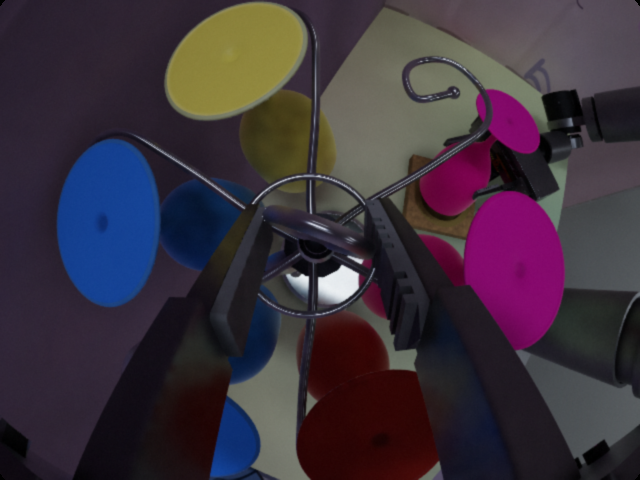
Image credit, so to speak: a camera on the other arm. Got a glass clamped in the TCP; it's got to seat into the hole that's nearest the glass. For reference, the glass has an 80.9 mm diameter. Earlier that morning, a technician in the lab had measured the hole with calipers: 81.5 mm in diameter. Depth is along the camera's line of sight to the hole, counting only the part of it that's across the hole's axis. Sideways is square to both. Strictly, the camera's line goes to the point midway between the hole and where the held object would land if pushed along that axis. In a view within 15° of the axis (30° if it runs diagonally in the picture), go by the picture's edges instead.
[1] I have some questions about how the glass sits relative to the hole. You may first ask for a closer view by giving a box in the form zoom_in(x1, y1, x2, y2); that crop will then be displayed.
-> zoom_in(380, 70, 550, 240)
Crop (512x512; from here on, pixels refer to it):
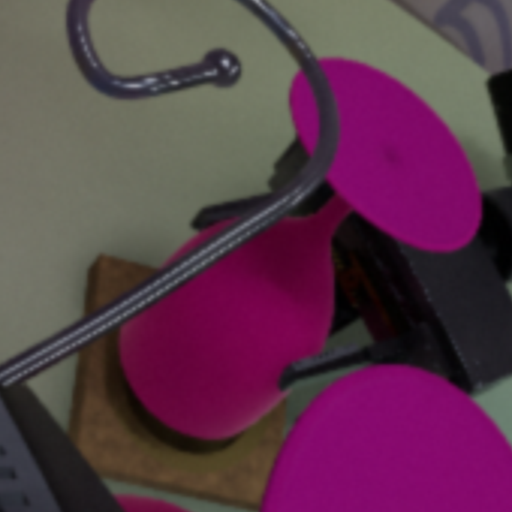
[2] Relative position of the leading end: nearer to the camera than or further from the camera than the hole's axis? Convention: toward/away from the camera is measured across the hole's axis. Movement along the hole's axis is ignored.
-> Nearer
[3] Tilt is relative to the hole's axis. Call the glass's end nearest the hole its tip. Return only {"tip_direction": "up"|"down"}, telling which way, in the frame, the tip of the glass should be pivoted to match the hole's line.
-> {"tip_direction": "up"}
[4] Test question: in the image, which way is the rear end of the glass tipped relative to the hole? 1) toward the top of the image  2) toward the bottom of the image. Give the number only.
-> 1
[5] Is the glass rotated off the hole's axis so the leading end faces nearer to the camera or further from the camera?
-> Nearer
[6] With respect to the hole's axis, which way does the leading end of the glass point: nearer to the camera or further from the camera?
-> Nearer
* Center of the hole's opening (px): (192, 377)
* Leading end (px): (196, 358)
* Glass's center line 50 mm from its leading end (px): (242, 311)
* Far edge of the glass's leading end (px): (251, 325)
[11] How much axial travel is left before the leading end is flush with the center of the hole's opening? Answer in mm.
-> Unclear at this size: probably 23 to 69 mm. A closer look would settle it.
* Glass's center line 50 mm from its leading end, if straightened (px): (243, 327)
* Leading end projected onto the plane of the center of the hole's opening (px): (166, 379)
